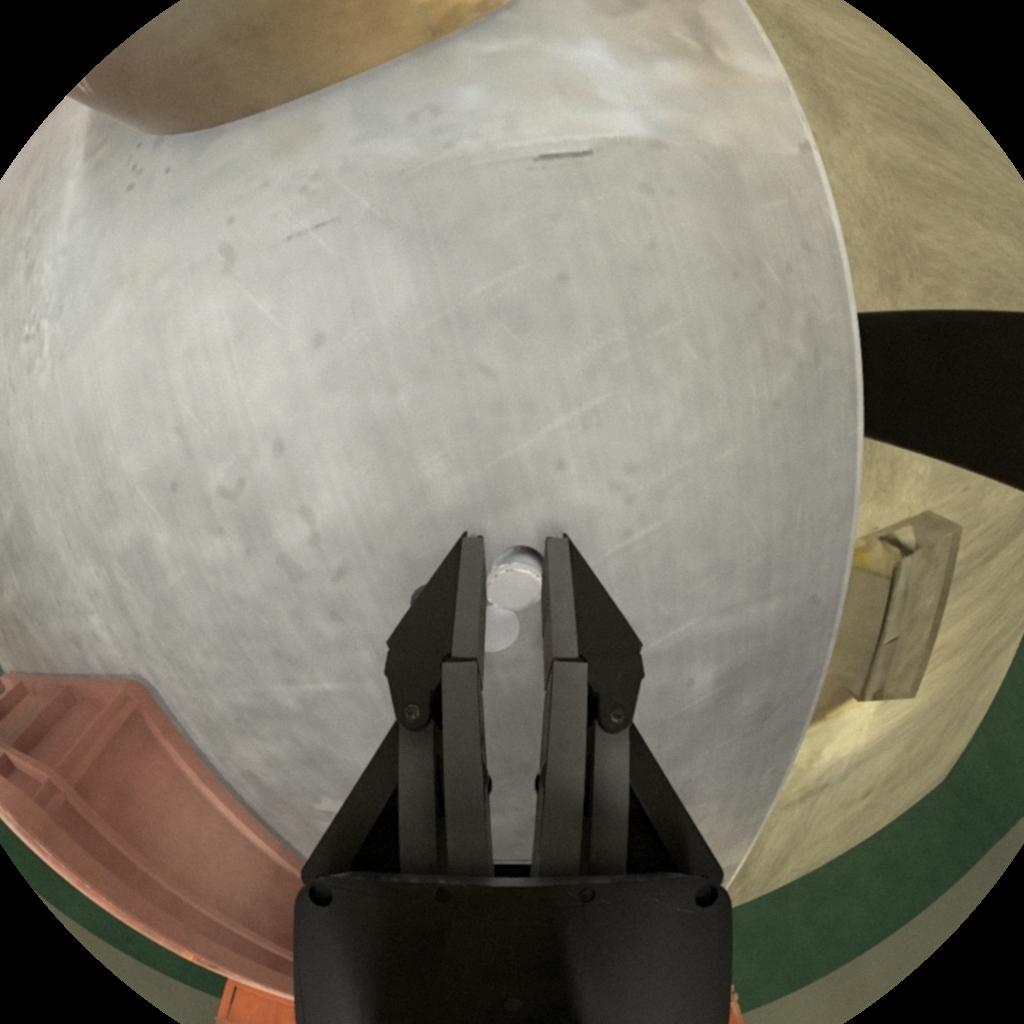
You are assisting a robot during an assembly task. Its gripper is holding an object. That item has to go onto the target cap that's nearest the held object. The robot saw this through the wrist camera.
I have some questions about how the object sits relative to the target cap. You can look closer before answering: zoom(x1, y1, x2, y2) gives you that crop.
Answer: zoom(470, 530, 590, 650)
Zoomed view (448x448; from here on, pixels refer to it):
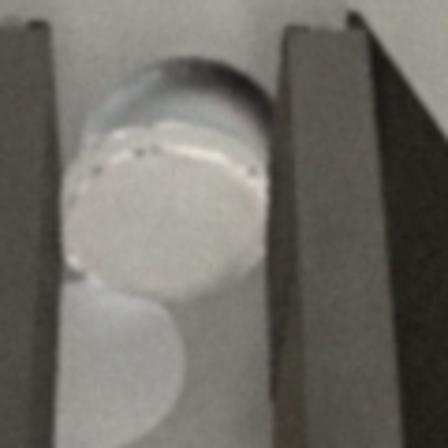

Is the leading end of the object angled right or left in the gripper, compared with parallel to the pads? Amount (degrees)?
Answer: Can't tell exactly from this view: somewhere between 26 degrees left and 2 degrees right. A closer look or another angle would help.

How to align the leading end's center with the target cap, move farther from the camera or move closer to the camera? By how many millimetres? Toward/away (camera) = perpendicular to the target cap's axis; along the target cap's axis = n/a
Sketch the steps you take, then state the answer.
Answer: Leading end at (164, 208), target cap at (187, 166)
Gap along the axis ≈ 4.2 mm
Pushed straight on, it lands at (162, 186)
Its miss has a component of 16.9 px farther from the camera
Scale that way ≈ 9.8 px/mm
Offset = 16.9 / 9.8 = 1.7 mm
Answer: 1.7 mm closer

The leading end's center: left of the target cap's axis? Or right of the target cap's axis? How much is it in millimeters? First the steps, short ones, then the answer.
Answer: Leading end at (164, 208), target cap at (187, 166)
Gap along the axis ≈ 4.2 mm
Pushed straight on, it lands at (162, 186)
Its miss has a component of 26.1 px left
Scale that way ≈ 11.11 px/mm
Offset = 26.1 / 11.11 = 2.3 mm
Answer: 2.3 mm left

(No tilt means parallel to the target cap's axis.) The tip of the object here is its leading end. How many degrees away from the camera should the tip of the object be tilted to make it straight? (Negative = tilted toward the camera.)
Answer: 12°

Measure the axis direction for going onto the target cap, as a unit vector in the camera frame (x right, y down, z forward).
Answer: [-0.04, -0.32, 0.95]

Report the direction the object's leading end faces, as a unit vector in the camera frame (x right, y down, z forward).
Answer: [-0.04, -0.51, 0.86]

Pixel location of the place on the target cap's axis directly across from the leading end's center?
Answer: (189, 188)

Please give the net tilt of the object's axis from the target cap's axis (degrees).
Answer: 12
